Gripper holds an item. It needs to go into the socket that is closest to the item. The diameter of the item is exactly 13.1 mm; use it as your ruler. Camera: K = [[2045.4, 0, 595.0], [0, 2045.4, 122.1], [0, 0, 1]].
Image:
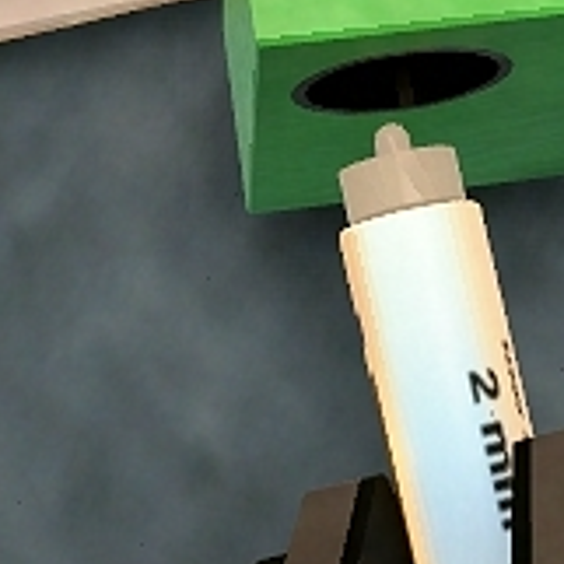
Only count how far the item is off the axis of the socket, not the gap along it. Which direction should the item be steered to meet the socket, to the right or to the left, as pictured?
It should be steered to the right.
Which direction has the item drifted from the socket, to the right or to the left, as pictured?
It has drifted to the left.
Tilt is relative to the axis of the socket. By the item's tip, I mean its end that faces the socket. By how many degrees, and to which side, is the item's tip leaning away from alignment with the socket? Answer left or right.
4 degrees, left
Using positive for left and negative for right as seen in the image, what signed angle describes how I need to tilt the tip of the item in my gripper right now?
-4°
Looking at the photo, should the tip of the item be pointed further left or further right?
It should be pointed further right.
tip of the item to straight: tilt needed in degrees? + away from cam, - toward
+5°
